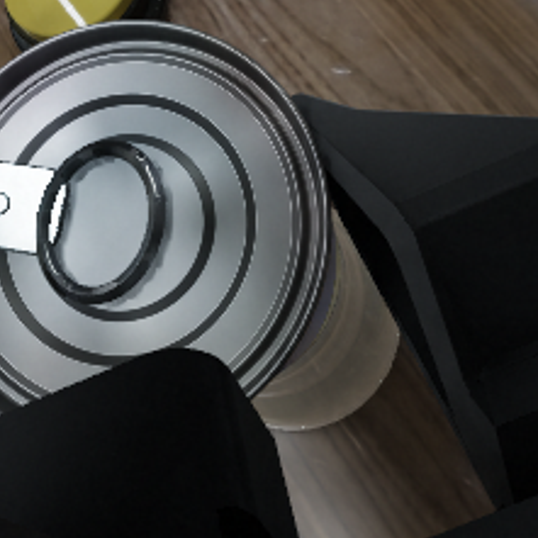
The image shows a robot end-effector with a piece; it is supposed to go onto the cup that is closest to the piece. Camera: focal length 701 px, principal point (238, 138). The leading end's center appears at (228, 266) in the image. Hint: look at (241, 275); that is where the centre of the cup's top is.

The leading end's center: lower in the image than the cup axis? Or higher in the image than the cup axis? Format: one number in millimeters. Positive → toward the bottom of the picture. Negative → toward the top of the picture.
-1.7

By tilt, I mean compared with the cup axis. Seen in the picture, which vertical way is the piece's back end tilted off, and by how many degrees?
Down, 6°

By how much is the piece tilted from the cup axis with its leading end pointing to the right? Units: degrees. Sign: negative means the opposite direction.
-3

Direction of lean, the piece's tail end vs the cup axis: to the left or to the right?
right

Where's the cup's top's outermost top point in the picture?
(241, 179)

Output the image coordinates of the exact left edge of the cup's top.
(145, 278)

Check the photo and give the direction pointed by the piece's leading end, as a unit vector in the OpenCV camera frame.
[0.16, 0.24, 0.96]

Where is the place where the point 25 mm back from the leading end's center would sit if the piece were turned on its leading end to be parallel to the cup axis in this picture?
(207, 249)

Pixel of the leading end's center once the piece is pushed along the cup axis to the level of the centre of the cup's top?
(233, 270)
